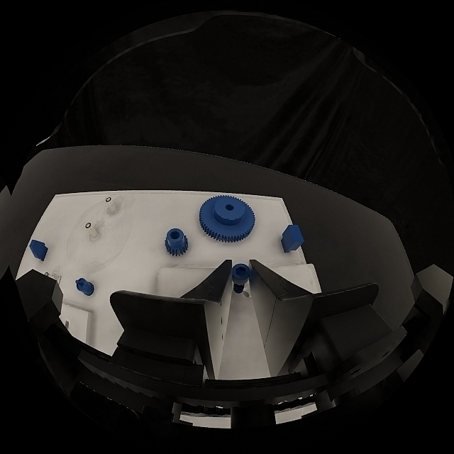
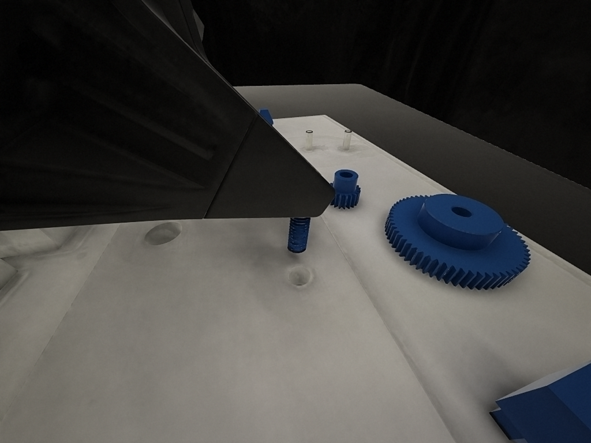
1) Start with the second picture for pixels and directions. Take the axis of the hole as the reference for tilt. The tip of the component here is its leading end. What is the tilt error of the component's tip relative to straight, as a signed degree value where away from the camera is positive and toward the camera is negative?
-10°
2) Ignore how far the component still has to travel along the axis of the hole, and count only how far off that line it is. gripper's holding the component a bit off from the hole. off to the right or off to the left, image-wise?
to the left
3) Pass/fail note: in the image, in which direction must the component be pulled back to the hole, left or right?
Right
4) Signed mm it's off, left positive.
0.8 mm
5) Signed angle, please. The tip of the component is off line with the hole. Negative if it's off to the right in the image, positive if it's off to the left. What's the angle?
6°
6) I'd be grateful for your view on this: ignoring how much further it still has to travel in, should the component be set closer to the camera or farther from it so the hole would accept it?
closer
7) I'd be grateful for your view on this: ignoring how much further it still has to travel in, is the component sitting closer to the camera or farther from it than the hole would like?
farther
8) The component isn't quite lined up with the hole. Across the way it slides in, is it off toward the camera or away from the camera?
away
